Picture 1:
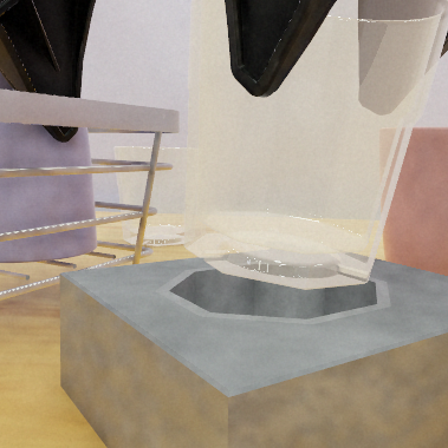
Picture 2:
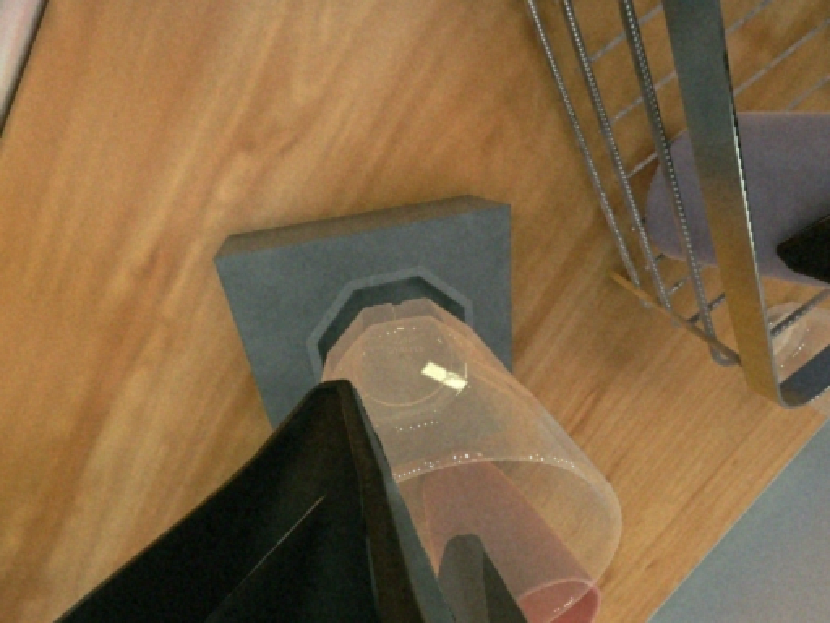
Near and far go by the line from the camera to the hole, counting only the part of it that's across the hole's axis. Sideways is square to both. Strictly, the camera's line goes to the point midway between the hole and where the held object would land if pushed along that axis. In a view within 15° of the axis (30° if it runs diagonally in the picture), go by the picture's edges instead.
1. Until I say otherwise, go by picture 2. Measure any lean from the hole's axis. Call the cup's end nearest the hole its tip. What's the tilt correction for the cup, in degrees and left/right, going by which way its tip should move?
8° left

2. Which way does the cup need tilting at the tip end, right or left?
Left

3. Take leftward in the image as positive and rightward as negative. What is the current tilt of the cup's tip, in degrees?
-8°
